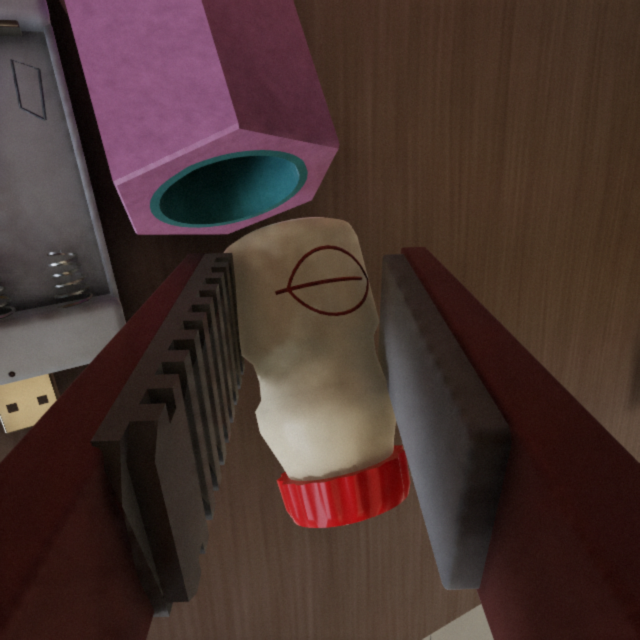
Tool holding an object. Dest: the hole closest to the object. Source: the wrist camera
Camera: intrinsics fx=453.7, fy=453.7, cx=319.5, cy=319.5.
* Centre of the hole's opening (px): (232, 194)
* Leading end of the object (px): (286, 239)
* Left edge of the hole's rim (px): (161, 213)
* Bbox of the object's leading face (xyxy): [221, 211, 350, 261]
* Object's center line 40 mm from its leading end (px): (344, 476)
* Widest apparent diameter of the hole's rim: 143 px
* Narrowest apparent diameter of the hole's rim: 60 px
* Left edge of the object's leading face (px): (221, 253)
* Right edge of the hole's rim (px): (300, 175)
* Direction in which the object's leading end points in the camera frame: [-0.24, -0.97, 0.11]
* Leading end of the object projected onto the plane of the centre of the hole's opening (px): (269, 182)
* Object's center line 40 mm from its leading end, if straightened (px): (357, 471)
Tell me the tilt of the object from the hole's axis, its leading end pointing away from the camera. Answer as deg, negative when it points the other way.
0
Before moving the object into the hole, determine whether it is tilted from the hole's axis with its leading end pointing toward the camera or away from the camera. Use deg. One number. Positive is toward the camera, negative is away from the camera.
0
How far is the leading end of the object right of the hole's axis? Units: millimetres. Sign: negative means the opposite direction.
6.7
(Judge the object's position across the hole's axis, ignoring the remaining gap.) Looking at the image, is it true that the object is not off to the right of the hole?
No
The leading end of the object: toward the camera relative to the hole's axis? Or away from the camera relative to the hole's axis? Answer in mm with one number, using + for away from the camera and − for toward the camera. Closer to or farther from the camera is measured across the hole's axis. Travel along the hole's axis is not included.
-0.7
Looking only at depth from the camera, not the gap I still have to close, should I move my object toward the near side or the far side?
Toward the far side.
